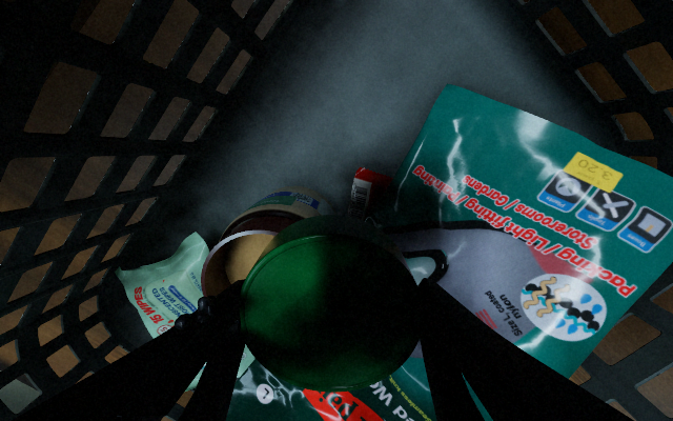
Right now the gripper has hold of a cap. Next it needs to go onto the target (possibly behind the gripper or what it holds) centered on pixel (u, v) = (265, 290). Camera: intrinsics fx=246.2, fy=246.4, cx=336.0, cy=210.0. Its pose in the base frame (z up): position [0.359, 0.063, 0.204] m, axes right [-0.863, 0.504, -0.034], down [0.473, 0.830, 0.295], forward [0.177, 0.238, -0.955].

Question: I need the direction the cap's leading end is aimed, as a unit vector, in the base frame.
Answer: [0.03, 0.02, -1.00]

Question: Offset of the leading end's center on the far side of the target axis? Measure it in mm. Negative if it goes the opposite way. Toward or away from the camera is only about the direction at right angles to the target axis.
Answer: -13

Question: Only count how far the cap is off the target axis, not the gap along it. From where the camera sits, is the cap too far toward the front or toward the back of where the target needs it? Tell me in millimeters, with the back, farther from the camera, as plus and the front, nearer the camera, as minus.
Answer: -13 mm

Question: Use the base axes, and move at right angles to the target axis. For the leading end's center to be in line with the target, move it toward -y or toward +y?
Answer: -y

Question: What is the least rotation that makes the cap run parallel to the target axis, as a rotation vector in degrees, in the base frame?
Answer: [-1, 1, 0]

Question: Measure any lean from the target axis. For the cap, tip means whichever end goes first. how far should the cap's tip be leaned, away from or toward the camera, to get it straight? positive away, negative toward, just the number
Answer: -1.7°

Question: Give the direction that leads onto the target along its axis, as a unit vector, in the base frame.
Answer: [0.00, 0.00, -1.00]

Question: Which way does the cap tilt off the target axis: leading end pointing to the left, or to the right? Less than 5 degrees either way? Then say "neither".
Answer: neither

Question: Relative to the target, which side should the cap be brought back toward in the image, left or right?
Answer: Left

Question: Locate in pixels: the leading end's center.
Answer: [332, 288]

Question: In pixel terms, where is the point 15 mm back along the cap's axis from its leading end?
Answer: [330, 311]

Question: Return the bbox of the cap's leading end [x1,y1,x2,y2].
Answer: [255, 215, 409, 350]

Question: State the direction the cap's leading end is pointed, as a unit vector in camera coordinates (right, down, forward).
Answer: [0.02, -0.27, 0.96]

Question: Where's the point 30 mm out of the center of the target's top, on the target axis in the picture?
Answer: [237, 344]

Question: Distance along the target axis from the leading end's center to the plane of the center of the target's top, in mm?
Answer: 3 mm

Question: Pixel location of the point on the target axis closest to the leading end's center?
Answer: [263, 294]

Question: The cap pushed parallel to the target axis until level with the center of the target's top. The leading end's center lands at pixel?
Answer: [332, 284]

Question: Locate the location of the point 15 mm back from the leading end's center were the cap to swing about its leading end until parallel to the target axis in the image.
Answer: [330, 312]

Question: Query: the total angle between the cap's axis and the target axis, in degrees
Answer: 1.7
